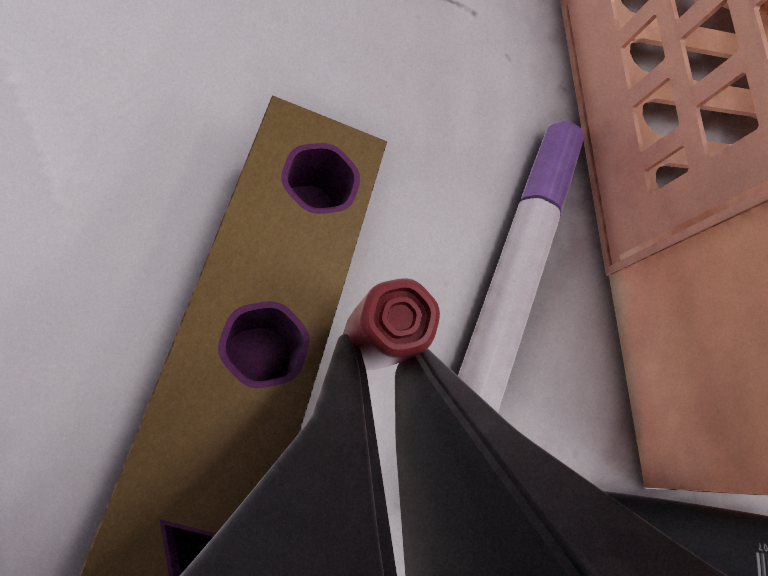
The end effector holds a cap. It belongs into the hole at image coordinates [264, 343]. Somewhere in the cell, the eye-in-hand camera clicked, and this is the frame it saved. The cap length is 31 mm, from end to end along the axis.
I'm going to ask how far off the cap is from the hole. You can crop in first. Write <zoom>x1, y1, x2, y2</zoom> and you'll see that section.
<zoom>140, 100, 570, 530</zoom>
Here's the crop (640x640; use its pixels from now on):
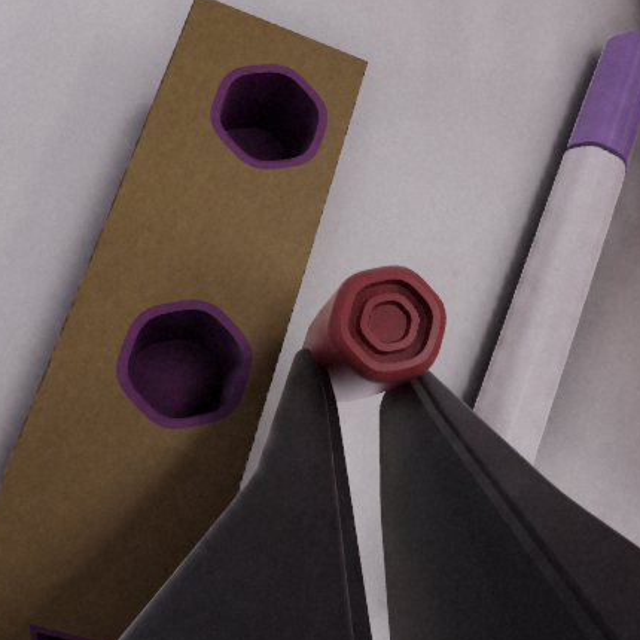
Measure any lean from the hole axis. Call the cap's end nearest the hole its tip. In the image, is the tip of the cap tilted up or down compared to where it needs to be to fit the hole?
up
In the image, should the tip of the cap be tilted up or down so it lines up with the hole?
down
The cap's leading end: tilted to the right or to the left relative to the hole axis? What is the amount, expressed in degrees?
right, 7.5°
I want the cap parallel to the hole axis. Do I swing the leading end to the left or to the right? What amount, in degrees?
left, 7.5°
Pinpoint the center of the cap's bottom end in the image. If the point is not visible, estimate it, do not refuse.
x=348, y=354
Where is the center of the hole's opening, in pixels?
x=185, y=362
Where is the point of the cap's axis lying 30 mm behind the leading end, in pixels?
x=389, y=321
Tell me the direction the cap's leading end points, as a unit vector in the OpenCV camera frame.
[-0.15, 0.19, 0.97]
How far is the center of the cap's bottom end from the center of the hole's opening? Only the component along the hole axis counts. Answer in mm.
Can't tell exactly from nearly end-on: roughly 2 to 14 mm. A side view would settle it.
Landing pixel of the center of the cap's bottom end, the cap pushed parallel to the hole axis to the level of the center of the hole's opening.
x=341, y=359
